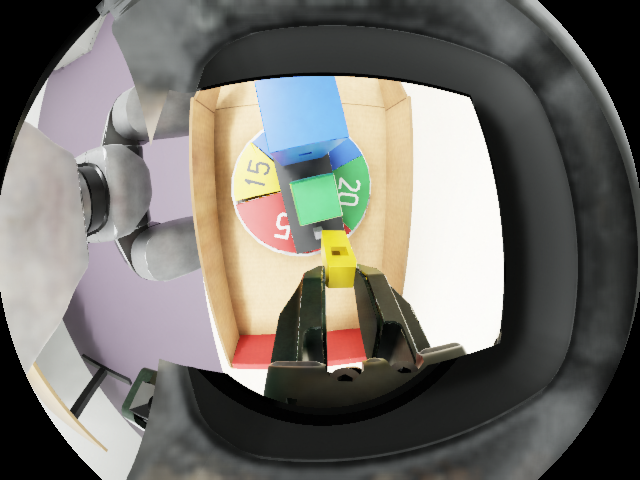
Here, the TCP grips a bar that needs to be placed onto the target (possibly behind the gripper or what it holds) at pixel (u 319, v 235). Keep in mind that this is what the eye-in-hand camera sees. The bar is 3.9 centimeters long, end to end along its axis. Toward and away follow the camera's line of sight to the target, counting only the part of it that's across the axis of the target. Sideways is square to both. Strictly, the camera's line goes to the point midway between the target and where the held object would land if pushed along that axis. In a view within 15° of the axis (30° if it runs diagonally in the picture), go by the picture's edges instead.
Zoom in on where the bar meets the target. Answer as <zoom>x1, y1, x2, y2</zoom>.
<zoom>270, 190, 370, 290</zoom>
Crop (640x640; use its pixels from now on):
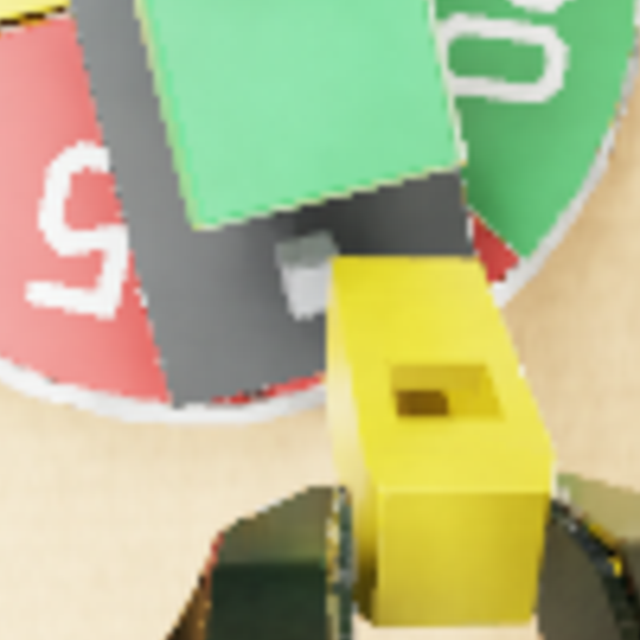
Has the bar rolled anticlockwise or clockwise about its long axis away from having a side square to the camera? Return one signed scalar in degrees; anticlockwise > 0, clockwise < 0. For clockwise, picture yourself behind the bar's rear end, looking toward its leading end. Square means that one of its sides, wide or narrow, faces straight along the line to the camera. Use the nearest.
-16.3
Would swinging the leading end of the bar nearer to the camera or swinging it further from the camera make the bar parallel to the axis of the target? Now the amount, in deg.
Further, 7.5 degrees
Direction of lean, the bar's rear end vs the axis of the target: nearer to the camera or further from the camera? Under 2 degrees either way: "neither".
Further
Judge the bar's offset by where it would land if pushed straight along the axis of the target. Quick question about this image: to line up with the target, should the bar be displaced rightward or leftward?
It should be displaced leftward.
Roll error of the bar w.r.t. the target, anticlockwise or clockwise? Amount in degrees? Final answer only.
Clockwise, 13.8 degrees
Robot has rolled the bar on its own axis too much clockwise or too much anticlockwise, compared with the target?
clockwise
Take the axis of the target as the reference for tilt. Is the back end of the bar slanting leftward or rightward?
It slants leftward.
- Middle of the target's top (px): [319, 289]
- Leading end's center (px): [401, 325]
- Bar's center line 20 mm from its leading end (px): [427, 431]
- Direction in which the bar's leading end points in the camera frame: [-0.06, -0.43, 0.90]
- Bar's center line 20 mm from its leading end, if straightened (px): [441, 392]
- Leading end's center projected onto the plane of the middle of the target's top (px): [366, 269]
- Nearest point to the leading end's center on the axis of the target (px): [345, 348]
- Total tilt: 10.3 degrees
